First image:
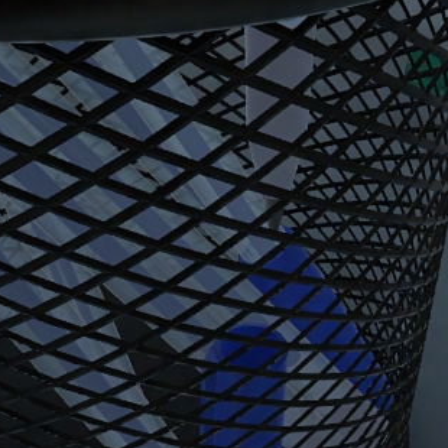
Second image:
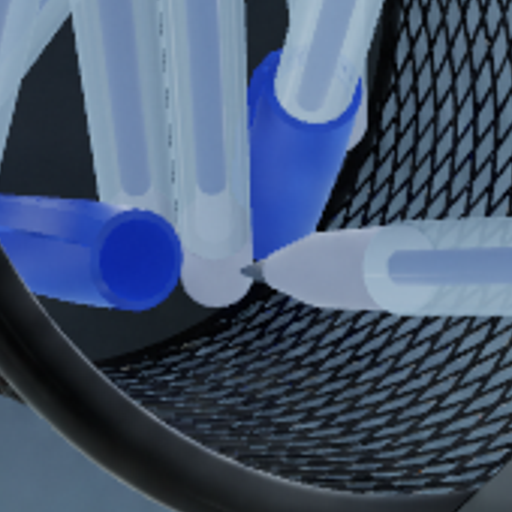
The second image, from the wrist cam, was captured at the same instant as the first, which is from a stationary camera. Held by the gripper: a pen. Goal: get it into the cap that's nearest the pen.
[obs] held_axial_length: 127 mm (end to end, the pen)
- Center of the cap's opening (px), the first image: (250, 346)
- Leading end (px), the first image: (273, 239)
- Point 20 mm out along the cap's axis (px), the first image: (254, 214)
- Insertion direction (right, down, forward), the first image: [-0.03, 0.77, 0.63]
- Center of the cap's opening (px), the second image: (137, 259)
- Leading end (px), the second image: (242, 271)
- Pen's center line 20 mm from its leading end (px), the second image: (368, 268)
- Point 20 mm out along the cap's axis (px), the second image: (235, 275)
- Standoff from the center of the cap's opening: 15.0 mm
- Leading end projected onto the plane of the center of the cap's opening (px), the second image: (169, 260)
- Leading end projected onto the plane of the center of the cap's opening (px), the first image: (268, 334)

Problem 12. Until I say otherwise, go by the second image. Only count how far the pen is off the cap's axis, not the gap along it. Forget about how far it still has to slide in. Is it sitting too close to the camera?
No

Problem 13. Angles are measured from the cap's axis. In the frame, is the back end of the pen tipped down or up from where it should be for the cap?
up

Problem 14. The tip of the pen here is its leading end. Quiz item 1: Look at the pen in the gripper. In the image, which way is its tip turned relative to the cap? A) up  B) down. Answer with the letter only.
B

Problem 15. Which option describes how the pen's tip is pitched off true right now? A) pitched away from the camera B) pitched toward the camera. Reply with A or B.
B

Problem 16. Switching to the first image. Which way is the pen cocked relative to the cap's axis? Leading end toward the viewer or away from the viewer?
Toward

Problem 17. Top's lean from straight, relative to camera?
6° away from the camera.
